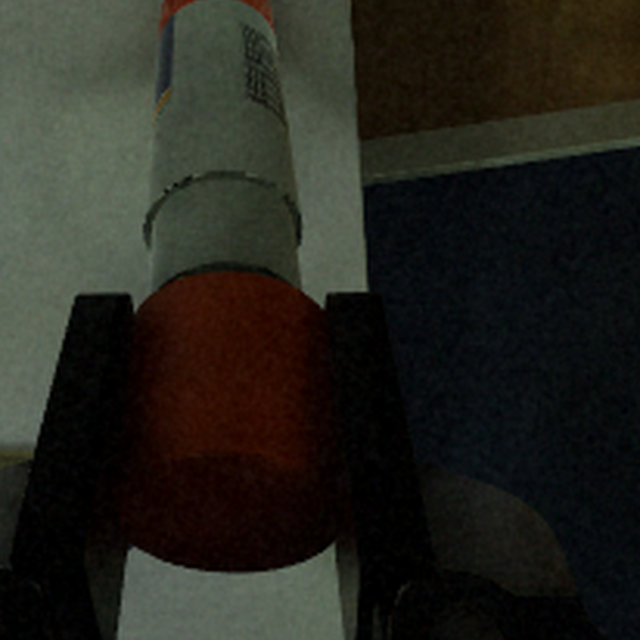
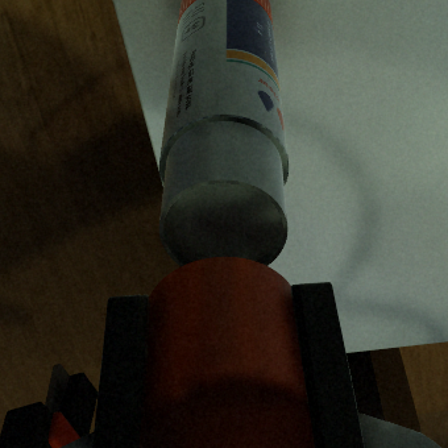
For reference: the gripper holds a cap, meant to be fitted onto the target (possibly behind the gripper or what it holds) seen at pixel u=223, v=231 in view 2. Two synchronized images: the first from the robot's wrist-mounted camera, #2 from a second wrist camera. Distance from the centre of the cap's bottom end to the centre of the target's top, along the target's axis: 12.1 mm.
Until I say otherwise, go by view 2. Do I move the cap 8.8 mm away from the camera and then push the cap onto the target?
Not yet. That move goes the wrong way. Swing the cap's back end 2.9° left, pivoting on its leading end. Move the cap 8.8 mm toward the camera. Then push it straight on.
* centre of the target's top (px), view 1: [226, 318]
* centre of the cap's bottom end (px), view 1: [230, 341]
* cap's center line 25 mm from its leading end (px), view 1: [225, 518]
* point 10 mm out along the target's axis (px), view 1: [227, 371]
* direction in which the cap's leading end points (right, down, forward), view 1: [0.06, -0.65, 0.76]
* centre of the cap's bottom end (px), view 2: [222, 315]
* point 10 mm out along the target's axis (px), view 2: [223, 269]
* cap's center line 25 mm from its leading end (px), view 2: [229, 439]
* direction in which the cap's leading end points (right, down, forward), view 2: [-0.03, -0.47, 0.88]
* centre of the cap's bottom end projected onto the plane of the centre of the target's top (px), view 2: [222, 267]
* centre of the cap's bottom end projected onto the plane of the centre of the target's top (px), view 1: [228, 277]
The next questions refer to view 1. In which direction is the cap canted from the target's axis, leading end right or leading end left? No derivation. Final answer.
right
